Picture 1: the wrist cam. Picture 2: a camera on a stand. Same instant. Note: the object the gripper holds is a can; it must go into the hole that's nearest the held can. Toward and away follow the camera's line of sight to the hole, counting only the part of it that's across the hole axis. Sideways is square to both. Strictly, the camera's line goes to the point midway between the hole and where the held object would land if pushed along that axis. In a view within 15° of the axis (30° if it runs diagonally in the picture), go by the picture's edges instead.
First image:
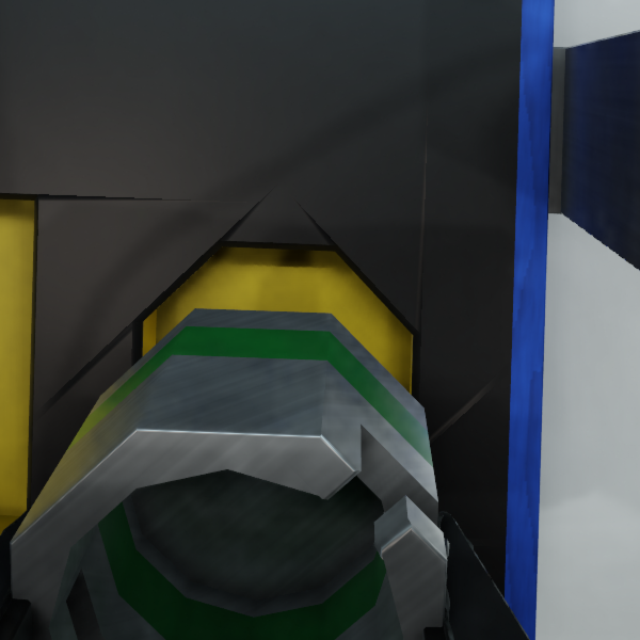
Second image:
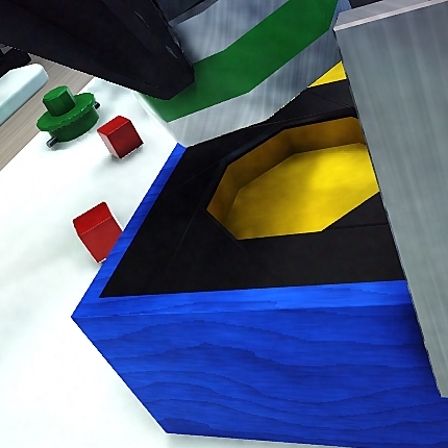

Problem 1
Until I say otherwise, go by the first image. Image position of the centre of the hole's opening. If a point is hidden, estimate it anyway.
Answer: (271, 388)
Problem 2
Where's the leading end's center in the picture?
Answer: (260, 463)
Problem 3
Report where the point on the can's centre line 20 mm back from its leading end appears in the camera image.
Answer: (240, 566)
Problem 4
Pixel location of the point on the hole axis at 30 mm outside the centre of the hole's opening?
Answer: (238, 470)
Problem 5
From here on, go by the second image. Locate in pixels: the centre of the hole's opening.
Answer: (297, 166)
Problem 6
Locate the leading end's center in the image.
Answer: (252, 74)
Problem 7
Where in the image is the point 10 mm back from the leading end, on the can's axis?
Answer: (227, 31)
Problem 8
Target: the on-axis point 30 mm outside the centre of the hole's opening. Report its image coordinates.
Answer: (250, 44)
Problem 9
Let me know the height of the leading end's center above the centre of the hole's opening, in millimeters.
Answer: 25
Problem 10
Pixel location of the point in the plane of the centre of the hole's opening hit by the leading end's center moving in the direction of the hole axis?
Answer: (291, 172)
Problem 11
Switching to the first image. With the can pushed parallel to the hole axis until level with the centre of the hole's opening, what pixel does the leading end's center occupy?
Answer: (284, 396)
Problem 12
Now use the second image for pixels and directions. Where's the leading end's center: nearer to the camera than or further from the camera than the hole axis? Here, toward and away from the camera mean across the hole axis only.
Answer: Nearer
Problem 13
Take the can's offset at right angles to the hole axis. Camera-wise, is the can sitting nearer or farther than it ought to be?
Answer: nearer
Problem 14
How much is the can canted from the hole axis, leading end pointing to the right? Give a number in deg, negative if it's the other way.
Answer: 8
